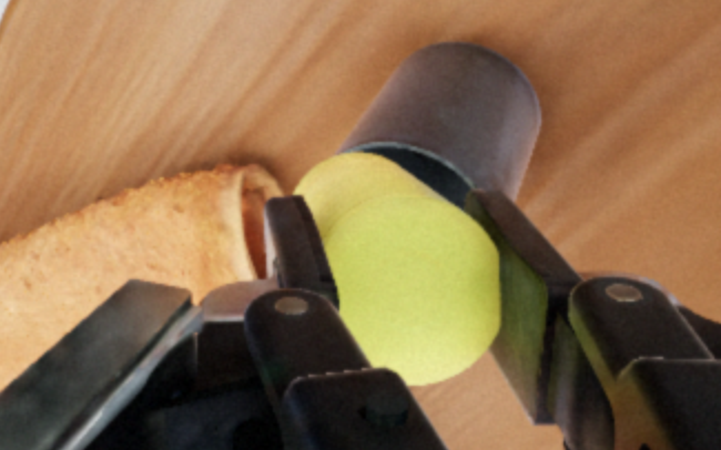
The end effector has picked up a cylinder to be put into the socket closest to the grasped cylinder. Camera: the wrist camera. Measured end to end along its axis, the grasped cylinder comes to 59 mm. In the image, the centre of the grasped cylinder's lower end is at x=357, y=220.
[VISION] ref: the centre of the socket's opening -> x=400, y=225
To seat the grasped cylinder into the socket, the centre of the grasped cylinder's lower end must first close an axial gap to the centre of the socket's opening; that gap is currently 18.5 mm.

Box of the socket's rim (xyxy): [316, 146, 491, 299]
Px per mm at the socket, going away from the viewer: 3.4
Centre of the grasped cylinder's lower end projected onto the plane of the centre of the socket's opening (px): x=382, y=178
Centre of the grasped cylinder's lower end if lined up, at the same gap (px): x=376, y=270
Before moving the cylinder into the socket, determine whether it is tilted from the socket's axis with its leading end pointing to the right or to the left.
Left
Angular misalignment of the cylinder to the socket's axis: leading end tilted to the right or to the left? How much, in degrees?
13 degrees left
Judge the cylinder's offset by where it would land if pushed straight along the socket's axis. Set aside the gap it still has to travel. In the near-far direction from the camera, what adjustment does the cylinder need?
Move it farther from the camera.
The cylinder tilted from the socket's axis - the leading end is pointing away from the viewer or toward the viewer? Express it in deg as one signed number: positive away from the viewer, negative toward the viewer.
+32
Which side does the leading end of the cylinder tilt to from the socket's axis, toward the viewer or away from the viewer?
Away
